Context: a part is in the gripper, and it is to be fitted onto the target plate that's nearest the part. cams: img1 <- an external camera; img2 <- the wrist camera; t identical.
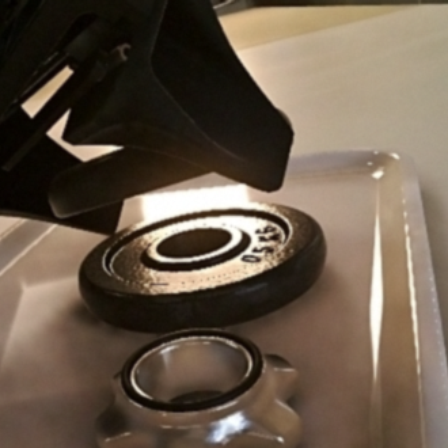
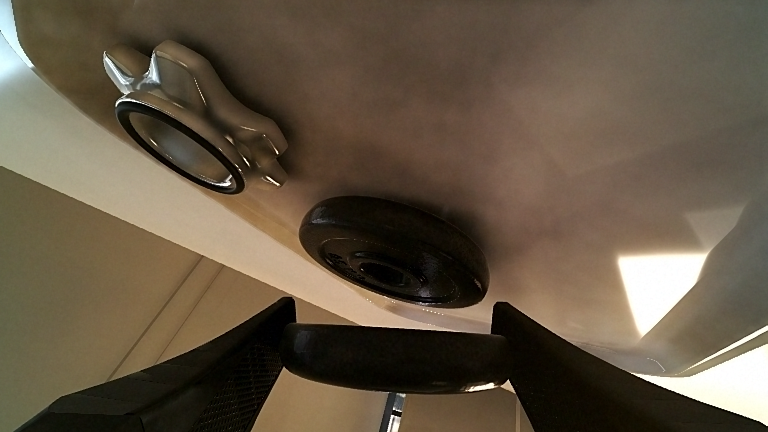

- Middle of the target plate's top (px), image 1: [194, 241]
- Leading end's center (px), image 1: [171, 184]
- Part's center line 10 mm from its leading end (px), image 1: [164, 159]
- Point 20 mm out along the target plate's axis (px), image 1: [186, 191]
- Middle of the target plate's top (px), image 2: [383, 276]
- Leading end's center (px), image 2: [393, 329]
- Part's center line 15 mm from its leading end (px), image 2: [392, 367]
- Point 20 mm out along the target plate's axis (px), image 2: [369, 318]
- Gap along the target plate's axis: 20.5 mm
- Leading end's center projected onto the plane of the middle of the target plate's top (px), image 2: [405, 285]
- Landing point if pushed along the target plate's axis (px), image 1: [180, 233]
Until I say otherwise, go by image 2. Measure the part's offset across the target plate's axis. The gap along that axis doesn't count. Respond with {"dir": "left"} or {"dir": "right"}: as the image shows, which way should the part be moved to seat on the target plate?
{"dir": "left"}
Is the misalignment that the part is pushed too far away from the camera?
Yes
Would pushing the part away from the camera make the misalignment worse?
Yes
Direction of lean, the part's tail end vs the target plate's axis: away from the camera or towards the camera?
Away
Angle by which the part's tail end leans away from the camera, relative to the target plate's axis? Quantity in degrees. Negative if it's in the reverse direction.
5
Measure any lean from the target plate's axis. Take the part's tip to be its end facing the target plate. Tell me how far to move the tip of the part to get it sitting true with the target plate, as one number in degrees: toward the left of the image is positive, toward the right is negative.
-15°
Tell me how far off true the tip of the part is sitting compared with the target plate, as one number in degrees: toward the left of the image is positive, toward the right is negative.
15°
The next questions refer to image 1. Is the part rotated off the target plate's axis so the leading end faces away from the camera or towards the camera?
Towards
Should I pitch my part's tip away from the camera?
Yes.
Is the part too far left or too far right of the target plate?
left
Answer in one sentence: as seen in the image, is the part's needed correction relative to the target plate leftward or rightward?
Its needed correction is rightward.
